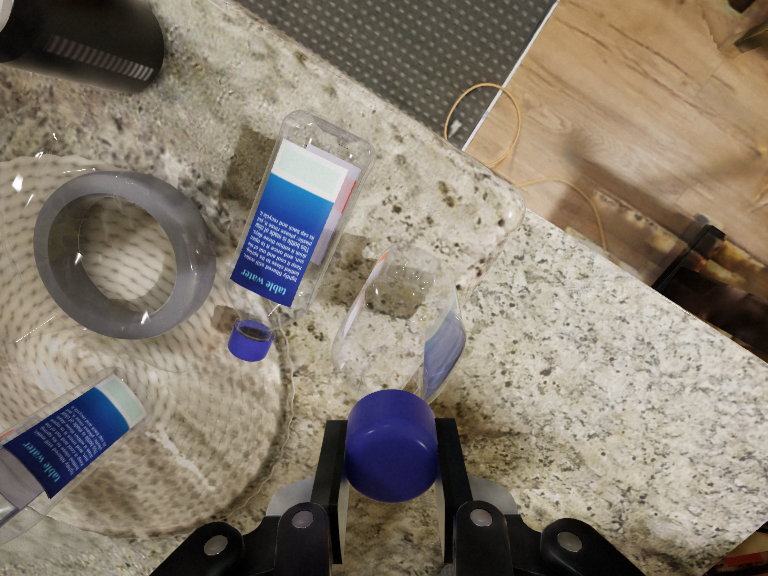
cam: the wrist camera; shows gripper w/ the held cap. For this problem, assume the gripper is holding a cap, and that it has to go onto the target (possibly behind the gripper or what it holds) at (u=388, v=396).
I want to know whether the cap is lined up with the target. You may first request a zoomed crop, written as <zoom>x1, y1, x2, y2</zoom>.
<zoom>310, 360, 470, 520</zoom>
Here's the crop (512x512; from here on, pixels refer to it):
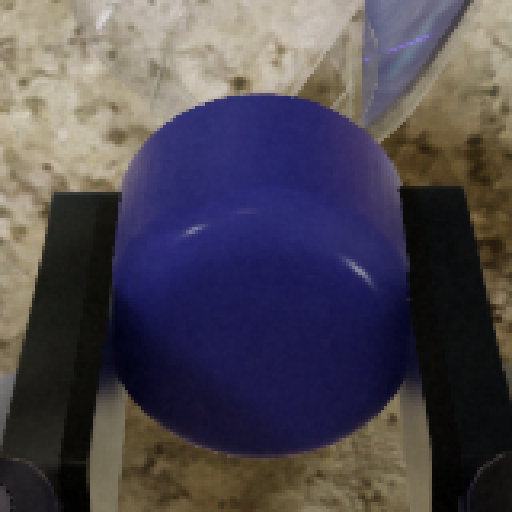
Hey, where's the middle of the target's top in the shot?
[250, 115]
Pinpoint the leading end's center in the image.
[261, 219]
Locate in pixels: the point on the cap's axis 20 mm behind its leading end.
[261, 350]
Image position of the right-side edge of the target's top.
[351, 134]
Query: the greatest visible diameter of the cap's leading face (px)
291 px
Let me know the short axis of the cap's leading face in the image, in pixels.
246 px
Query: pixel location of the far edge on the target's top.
[235, 203]
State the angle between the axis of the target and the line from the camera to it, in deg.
30.0°
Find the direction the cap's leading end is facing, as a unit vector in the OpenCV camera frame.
[0.02, -0.31, 0.95]
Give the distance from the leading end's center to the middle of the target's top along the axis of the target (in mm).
25.0 mm
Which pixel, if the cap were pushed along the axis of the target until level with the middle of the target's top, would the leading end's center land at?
[279, 103]
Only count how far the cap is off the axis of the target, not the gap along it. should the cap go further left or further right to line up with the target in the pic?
further left
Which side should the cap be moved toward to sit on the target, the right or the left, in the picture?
left
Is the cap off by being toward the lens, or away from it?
Toward the lens, 2.4 mm.
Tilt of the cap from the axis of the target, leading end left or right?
left
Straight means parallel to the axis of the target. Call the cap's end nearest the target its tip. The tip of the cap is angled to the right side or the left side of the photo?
It is angled to the left side.
